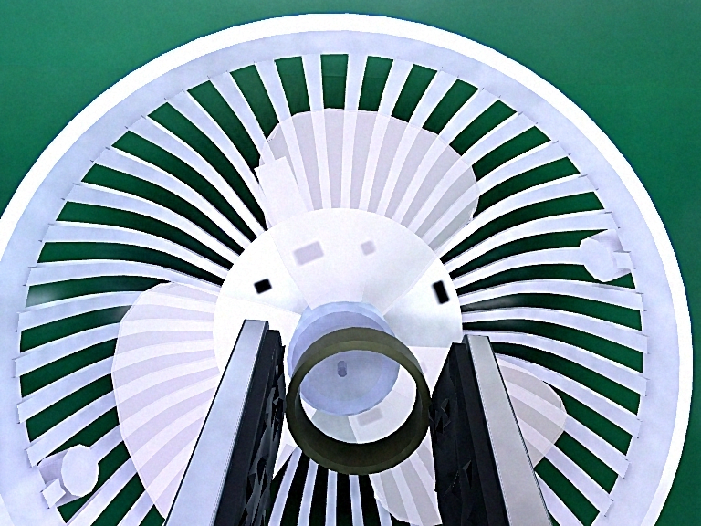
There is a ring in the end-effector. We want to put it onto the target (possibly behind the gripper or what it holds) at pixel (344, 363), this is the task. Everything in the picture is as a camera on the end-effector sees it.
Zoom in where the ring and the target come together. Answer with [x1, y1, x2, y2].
[230, 276, 480, 526]
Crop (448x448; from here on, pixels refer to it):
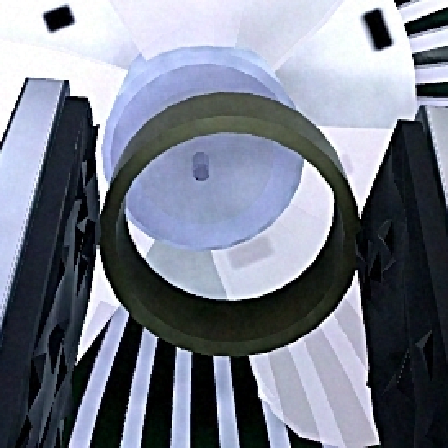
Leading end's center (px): [229, 206]
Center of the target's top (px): [204, 156]
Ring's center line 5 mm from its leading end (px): [229, 228]
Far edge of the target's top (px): [217, 252]
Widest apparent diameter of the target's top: 199 px
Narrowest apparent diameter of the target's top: 192 px
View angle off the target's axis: 18 degrees
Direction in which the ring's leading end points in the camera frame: [0.01, -0.18, 0.98]

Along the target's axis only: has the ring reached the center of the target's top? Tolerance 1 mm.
No
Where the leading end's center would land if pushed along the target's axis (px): [220, 153]

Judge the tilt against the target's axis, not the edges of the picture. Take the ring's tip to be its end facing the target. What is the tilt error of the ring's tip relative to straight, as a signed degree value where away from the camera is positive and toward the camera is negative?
-6°

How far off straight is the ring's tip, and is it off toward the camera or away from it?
6°, toward the camera

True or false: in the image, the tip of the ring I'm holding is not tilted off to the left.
True

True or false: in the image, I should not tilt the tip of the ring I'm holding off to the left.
False
